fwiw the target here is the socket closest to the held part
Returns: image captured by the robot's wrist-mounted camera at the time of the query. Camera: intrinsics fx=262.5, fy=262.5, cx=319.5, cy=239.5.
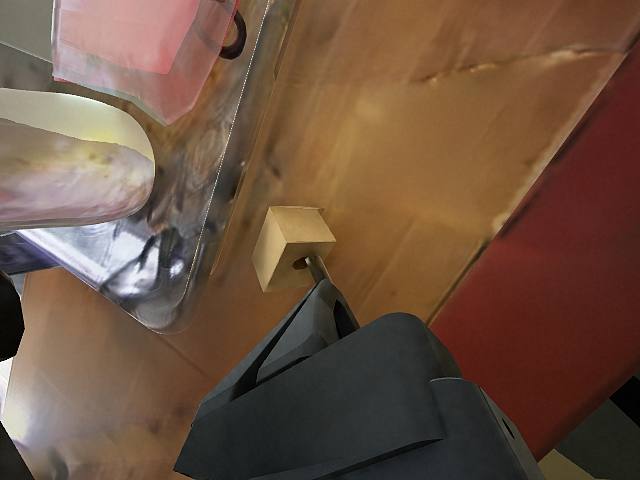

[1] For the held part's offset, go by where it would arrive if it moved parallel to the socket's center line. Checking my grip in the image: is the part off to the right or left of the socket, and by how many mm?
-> Right, 6 mm

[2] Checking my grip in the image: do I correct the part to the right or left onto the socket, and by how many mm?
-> Left, 6 mm

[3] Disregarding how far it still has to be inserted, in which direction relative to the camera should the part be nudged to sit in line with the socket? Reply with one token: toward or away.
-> away

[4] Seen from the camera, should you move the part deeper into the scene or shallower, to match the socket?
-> Deeper

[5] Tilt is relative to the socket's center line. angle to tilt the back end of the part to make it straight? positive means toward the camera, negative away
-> +8°
